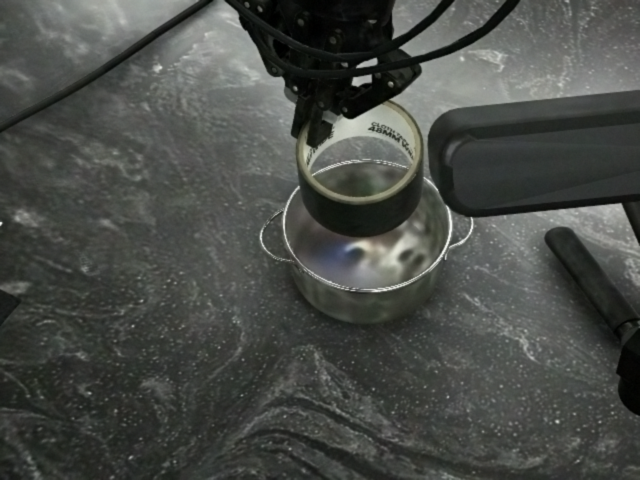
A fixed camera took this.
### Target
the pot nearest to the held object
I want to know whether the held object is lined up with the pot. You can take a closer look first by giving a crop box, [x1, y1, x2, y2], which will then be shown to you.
[230, 10, 570, 350]
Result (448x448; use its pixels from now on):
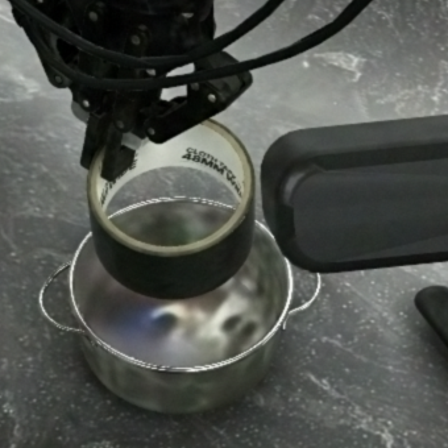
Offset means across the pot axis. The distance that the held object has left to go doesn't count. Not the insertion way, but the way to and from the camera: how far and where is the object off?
15.0 mm too far from the camera
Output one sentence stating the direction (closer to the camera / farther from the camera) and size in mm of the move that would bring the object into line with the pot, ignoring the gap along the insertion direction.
Move it 15.0 mm closer to the camera.
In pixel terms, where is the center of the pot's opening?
[180, 280]
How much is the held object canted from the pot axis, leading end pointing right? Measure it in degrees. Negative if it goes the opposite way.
2
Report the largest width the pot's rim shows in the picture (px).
215
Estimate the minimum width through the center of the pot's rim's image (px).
166
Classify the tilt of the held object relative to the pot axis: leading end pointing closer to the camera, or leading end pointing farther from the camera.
Farther
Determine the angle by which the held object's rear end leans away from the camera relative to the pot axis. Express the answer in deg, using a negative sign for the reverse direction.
-12
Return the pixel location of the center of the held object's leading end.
[173, 227]
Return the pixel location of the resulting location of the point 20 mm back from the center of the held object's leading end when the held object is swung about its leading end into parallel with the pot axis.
[173, 203]
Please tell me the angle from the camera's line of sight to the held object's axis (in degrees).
29
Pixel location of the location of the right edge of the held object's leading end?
[255, 227]
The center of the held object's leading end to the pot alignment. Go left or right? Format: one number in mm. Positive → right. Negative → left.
4.4
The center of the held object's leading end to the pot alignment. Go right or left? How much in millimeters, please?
4.4 mm right
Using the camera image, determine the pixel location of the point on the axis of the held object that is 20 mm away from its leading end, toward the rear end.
[172, 209]
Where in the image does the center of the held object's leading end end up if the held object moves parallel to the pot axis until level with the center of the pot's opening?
[172, 259]
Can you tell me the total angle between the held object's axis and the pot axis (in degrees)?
12
